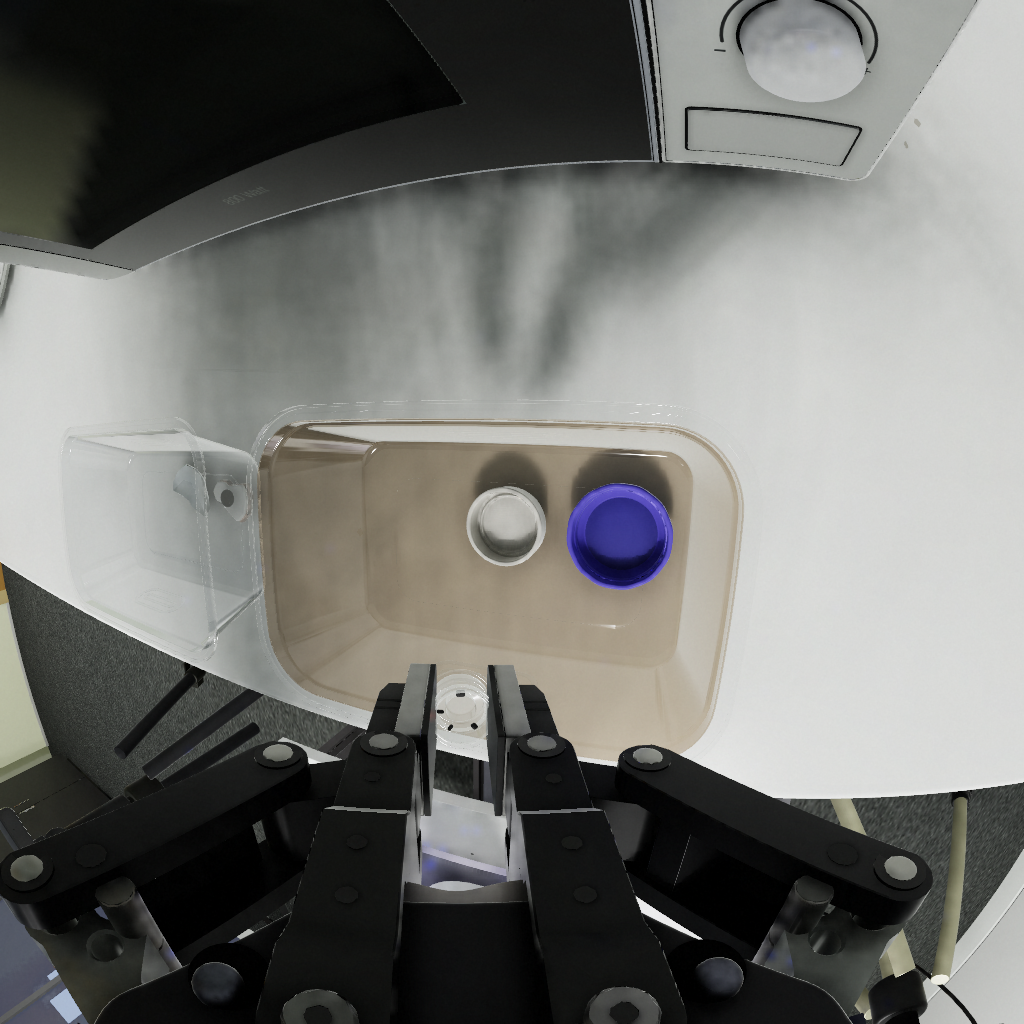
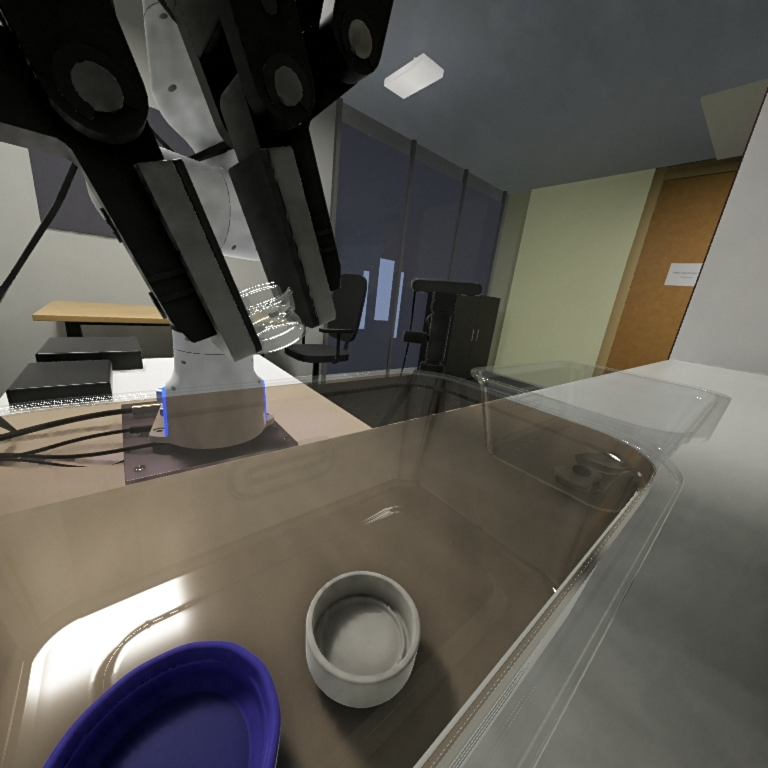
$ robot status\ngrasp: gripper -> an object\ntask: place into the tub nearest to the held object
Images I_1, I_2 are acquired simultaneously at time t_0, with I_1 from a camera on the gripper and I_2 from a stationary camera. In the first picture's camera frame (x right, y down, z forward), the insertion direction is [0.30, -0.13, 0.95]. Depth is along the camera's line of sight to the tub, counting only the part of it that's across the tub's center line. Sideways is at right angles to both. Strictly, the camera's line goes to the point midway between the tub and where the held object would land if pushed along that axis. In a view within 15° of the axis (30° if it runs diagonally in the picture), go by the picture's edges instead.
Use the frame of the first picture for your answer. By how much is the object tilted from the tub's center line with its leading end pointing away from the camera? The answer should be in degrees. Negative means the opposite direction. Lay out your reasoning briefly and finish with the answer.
Leading end at (459, 699)
10 mm back along its center line: (462, 716)
If it were straight, that would be at (444, 716)
The difference has a component of 10.5 px nearer to the camera
At about 3.03 px/mm, that's 10.5 / 3.03 = 3.5 mm
Its tail end leans asin(3.5 / 10) = 20° that way, so its leading end points further from the camera
So: 20
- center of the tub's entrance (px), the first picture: (454, 591)
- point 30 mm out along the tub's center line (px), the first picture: (406, 624)
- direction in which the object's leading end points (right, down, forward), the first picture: [-0.16, -0.09, 0.98]
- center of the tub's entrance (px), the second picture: (352, 440)
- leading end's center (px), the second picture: (276, 337)
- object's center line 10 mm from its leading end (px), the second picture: (260, 302)
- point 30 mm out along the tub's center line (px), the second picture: (363, 322)
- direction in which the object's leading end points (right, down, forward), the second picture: [0.20, 0.79, 0.57]
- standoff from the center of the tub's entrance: 22.4 mm
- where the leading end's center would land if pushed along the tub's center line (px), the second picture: (275, 415)
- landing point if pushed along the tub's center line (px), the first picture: (487, 666)
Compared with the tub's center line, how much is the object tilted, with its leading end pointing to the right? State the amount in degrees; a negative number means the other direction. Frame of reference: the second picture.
21
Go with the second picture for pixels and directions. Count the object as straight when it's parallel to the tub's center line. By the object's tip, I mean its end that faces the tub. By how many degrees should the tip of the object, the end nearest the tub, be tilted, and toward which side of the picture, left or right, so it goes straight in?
21° to the left
